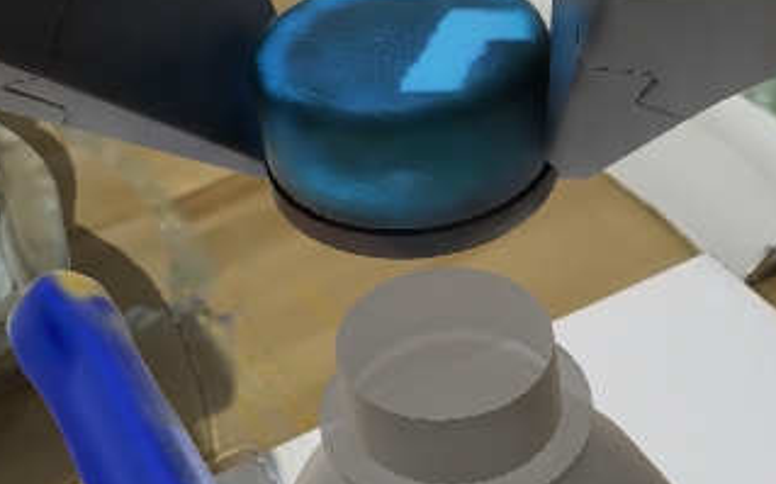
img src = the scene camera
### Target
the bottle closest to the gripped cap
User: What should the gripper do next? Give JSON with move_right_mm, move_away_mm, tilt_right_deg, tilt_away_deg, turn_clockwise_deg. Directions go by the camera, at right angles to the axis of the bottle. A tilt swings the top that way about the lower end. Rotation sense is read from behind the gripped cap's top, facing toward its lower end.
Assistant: {"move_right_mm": 1.4, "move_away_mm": -2.6, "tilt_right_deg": 0, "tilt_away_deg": 1, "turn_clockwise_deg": 0}
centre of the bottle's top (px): (443, 337)
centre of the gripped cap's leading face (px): (412, 163)
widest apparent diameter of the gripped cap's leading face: 292 px
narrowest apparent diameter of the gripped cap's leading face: 175 px
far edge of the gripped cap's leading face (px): (405, 83)
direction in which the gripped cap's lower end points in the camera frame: [0.12, 0.80, 0.59]
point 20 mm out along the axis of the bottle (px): (430, 206)
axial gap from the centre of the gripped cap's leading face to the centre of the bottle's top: 24.2 mm
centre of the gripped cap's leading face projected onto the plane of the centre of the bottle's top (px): (430, 323)
